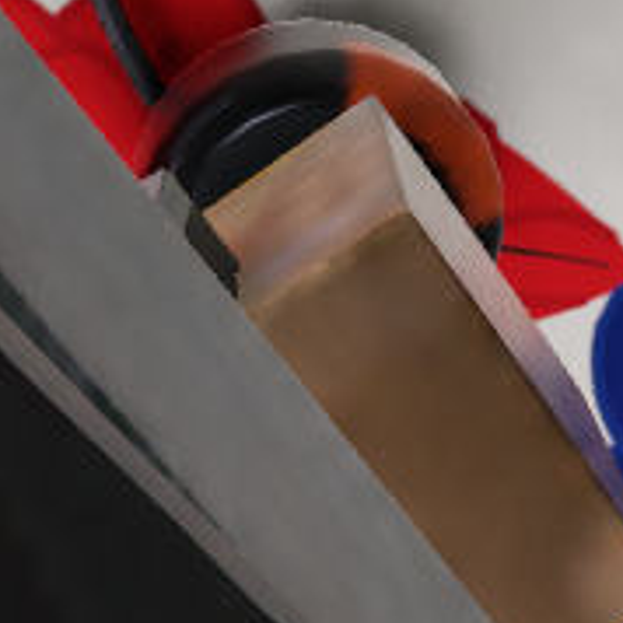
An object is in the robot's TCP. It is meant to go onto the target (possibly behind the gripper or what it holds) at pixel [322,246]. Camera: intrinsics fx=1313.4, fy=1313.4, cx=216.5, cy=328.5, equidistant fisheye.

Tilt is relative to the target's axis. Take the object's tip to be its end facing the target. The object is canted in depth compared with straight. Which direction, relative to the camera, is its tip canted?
Away from the camera
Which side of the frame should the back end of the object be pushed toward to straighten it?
Right
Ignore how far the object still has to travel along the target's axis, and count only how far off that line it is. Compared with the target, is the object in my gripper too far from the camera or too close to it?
It's too far from the camera.
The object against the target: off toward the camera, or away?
away
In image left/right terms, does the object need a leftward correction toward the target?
No
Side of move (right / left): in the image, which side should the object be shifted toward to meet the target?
Right
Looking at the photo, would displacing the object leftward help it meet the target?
No
